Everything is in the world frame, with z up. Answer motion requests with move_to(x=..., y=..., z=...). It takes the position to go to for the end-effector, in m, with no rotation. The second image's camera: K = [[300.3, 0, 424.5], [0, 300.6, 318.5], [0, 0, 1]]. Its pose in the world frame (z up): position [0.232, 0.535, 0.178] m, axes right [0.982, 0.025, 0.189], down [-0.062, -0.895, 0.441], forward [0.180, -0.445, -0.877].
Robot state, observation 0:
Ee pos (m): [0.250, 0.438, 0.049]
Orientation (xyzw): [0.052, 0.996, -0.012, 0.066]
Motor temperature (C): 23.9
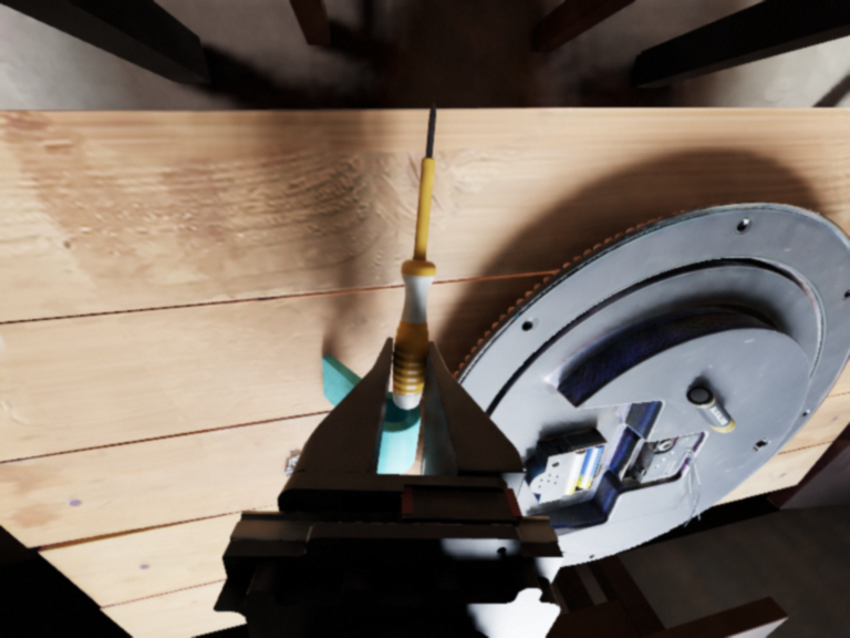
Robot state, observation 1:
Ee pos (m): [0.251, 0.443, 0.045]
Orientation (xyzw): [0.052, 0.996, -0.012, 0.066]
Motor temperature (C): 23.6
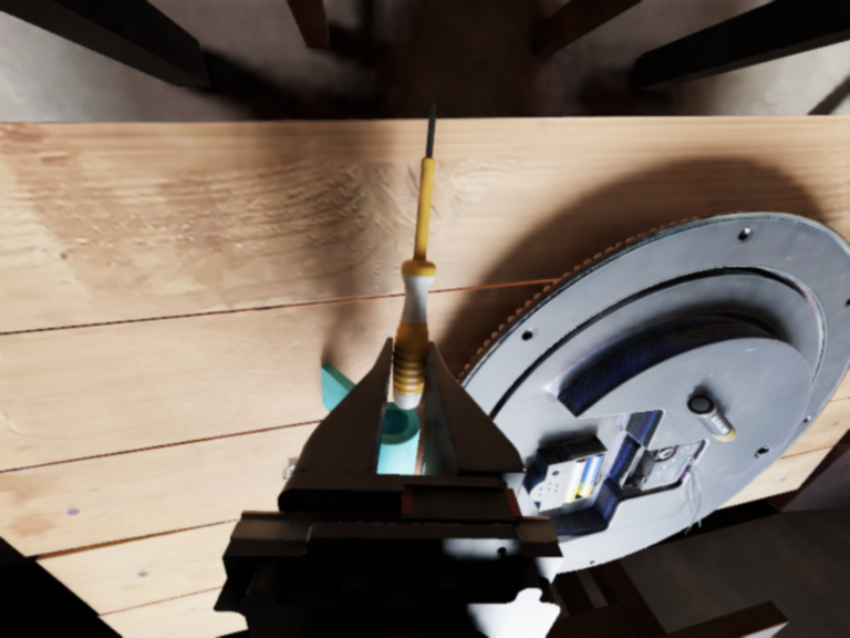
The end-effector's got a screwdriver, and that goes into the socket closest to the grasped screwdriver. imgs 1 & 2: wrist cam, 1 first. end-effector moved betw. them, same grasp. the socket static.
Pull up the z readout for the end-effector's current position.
0.045 m
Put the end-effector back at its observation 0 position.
move_to(x=0.250, y=0.438, z=0.049)
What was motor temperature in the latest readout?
23.6 C
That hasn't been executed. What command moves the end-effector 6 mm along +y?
move_to(x=0.251, y=0.449, z=0.045)
